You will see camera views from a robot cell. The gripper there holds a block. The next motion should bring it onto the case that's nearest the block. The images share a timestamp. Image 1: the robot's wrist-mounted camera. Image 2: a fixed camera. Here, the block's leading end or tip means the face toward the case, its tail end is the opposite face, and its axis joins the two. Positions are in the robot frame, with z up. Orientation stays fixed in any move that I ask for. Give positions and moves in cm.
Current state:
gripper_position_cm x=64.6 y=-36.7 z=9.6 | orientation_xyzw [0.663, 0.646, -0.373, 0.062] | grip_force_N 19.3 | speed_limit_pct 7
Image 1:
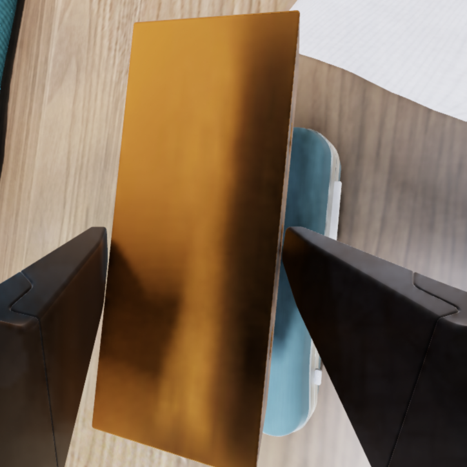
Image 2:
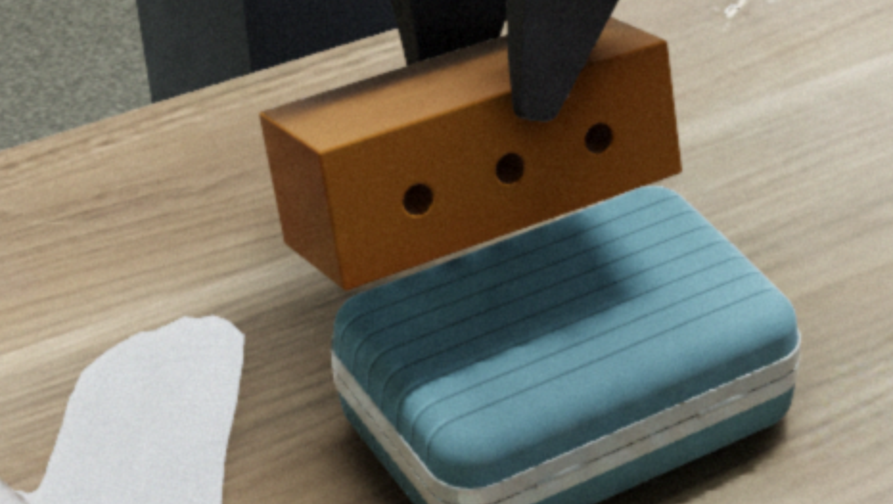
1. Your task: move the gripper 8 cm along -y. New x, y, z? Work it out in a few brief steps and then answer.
Now at x=64.6 y=-36.7 z=9.6
Move by x=0.0 y=-8.0 z=0.0
x: 64.6 + 0.0 = 64.6
y: -36.7 - 8.0 = -44.7
z: 9.6 + 0.0 = 9.6
Final answer: x=64.6 y=-44.7 z=9.6
